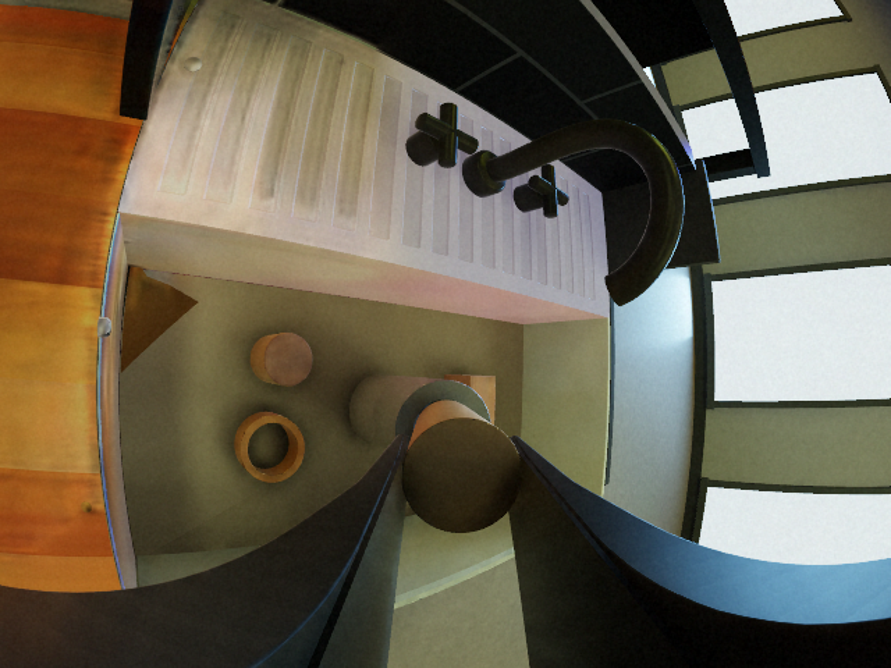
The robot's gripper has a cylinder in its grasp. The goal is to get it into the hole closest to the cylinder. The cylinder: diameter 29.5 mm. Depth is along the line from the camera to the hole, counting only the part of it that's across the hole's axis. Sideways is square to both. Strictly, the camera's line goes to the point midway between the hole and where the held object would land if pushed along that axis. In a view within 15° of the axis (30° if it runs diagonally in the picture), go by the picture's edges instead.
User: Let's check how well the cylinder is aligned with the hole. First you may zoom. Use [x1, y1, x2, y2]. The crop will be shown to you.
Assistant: [370, 240, 700, 570]
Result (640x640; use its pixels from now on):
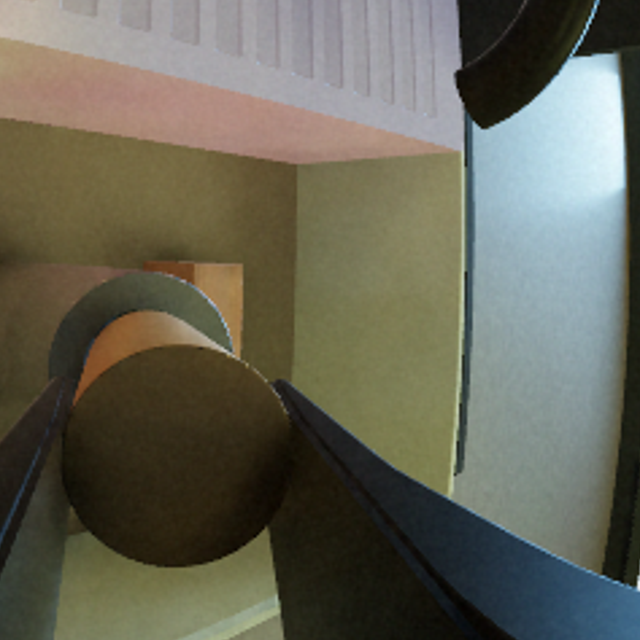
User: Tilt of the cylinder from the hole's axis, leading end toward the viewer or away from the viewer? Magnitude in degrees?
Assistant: away, 15 deg
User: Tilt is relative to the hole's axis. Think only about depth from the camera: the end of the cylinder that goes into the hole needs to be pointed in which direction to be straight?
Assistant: Toward the camera
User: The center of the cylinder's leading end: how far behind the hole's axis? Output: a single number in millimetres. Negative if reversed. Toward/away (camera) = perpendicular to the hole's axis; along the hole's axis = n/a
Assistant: -0.3
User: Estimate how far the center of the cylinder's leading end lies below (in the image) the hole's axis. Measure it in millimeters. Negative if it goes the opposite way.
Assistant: 0.0
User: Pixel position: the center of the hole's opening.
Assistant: (143, 369)
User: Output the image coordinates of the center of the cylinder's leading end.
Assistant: (148, 371)
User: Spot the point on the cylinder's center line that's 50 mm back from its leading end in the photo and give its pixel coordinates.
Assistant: (160, 406)
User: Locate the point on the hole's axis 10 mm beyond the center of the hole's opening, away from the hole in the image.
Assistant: (157, 376)
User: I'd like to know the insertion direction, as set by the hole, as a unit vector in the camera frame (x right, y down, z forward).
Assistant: [-0.31, 0.08, 0.95]
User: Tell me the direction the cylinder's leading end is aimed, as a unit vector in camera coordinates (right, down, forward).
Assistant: [-0.04, 0.12, 0.99]
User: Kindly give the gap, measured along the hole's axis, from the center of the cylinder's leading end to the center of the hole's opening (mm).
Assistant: 4.2 mm
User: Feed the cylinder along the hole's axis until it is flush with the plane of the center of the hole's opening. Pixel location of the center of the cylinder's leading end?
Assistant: (143, 369)
